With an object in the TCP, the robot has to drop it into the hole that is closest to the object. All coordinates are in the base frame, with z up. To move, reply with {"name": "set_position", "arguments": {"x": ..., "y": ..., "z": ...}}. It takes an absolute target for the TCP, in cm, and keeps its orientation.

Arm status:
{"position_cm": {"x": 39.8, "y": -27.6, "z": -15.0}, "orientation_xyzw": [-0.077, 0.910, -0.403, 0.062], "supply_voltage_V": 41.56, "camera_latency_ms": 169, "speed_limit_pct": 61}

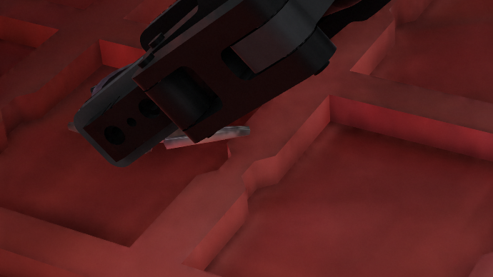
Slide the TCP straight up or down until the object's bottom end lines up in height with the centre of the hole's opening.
{"name": "set_position", "arguments": {"x": 39.8, "y": -27.6, "z": -15.2}}
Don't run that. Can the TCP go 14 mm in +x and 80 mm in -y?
{"name": "set_position", "arguments": {"x": 41.2, "y": -35.6, "z": -15.0}}
